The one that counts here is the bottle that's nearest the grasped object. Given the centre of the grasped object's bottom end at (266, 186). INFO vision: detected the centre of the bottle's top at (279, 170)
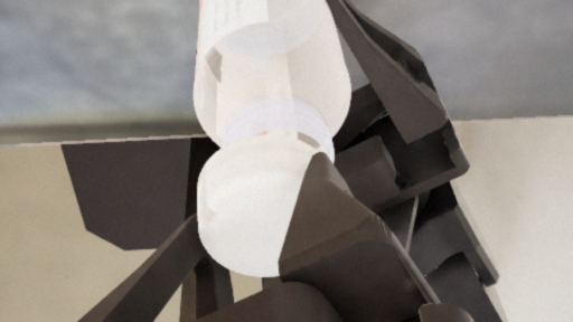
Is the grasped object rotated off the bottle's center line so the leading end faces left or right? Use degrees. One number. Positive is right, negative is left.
0
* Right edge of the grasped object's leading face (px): (334, 181)
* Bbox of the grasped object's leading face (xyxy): [197, 132, 333, 234]
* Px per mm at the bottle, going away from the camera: 2.4
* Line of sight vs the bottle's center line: 40°
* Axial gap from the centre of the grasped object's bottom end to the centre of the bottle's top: 7 mm
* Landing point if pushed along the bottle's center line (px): (265, 171)
